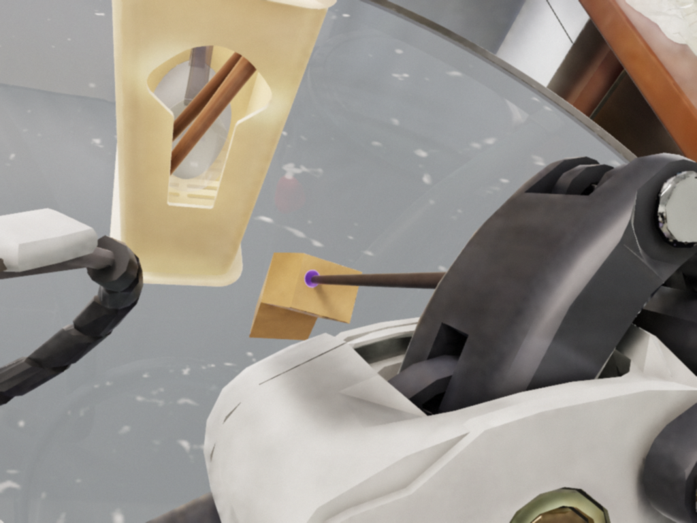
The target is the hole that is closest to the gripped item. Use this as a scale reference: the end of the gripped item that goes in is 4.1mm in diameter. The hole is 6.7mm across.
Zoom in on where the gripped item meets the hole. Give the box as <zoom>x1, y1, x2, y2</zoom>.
<zoom>270, 220, 370, 320</zoom>
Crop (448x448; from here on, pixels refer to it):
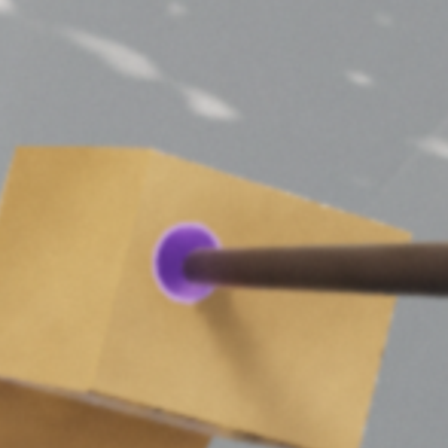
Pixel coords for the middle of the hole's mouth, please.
(188, 262)
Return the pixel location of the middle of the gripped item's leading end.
(194, 267)
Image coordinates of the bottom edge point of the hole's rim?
(184, 298)
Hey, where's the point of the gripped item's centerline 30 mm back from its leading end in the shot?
(382, 268)
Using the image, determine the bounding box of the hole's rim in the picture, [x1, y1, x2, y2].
[156, 226, 219, 298]
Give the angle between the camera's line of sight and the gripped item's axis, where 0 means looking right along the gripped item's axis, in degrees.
32°
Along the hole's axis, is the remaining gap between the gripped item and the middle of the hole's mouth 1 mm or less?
yes
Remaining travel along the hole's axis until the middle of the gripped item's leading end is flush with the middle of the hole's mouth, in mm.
0.1 mm
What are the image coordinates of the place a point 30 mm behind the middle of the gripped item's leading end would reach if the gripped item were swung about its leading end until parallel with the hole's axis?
(363, 283)
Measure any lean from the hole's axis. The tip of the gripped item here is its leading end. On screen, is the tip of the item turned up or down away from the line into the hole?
down
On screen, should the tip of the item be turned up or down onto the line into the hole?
up
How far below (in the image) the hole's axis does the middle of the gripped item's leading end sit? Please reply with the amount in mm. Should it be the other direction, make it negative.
0.4
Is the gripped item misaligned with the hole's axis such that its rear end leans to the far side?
yes
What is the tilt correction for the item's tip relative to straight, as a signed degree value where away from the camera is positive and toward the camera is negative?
+4°
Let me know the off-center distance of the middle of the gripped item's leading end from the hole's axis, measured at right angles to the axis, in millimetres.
0.8 mm
